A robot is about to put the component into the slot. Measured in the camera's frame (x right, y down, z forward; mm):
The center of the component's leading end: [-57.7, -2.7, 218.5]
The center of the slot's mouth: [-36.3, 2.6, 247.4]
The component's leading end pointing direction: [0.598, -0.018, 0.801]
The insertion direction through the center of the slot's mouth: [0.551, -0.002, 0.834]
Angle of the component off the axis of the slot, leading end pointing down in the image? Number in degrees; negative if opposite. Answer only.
-1
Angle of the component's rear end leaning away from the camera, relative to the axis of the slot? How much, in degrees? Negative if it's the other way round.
3
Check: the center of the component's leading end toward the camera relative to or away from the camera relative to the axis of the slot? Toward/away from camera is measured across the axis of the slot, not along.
Away
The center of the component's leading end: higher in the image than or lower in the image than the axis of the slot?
Higher
